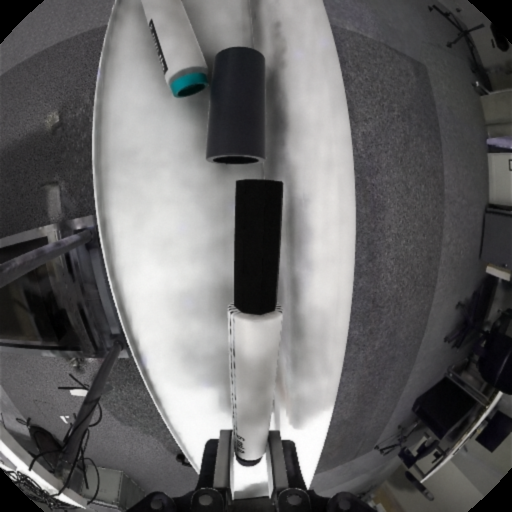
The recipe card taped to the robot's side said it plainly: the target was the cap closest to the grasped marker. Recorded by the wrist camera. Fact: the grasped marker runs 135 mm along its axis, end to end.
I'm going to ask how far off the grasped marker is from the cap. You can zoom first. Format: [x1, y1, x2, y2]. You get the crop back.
[180, 70, 430, 320]
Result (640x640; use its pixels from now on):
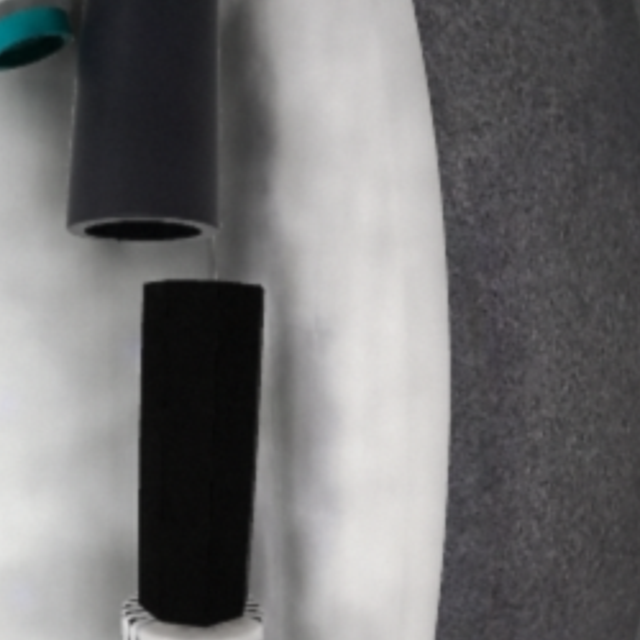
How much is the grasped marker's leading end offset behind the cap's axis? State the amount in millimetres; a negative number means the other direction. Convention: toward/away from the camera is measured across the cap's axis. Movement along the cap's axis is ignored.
-10.7
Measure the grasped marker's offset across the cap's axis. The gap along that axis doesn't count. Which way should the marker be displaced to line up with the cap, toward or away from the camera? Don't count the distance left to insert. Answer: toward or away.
away
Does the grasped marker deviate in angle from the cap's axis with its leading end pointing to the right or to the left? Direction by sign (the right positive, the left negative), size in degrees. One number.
+0.8
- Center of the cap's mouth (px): (143, 228)
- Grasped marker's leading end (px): (205, 285)
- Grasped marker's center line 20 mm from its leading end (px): (198, 461)
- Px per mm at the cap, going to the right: 7.7
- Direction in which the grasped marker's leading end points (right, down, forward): [0.03, -0.97, -0.23]
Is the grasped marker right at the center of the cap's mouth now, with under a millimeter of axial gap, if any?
No
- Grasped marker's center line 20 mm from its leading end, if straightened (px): (201, 461)
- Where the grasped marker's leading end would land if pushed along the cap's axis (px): (206, 213)
